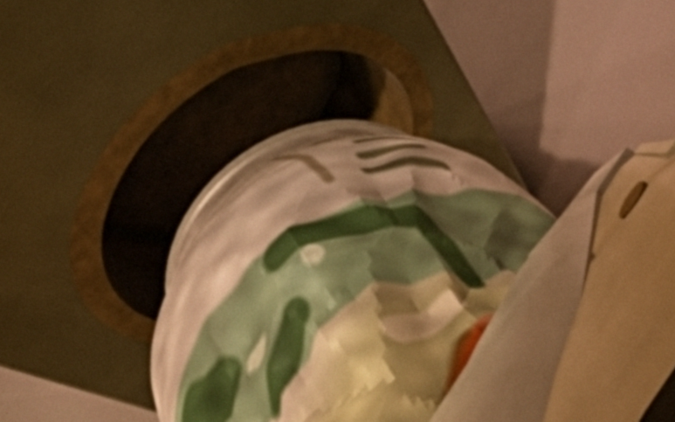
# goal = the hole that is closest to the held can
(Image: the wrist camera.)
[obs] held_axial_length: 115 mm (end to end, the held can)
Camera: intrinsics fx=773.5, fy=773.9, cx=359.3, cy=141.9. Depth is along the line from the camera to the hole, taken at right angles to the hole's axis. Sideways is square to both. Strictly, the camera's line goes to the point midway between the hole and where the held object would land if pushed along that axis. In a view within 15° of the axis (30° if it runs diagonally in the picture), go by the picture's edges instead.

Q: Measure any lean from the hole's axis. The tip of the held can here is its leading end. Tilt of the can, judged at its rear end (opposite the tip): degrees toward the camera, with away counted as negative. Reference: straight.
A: 20°
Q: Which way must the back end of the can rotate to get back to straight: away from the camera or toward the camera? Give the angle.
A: Away from the camera, 20°
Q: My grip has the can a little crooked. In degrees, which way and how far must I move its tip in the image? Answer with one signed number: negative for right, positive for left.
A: 3°
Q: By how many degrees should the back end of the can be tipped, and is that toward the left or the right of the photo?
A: 3°, toward the right.
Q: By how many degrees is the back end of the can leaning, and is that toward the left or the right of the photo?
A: 3°, toward the left.
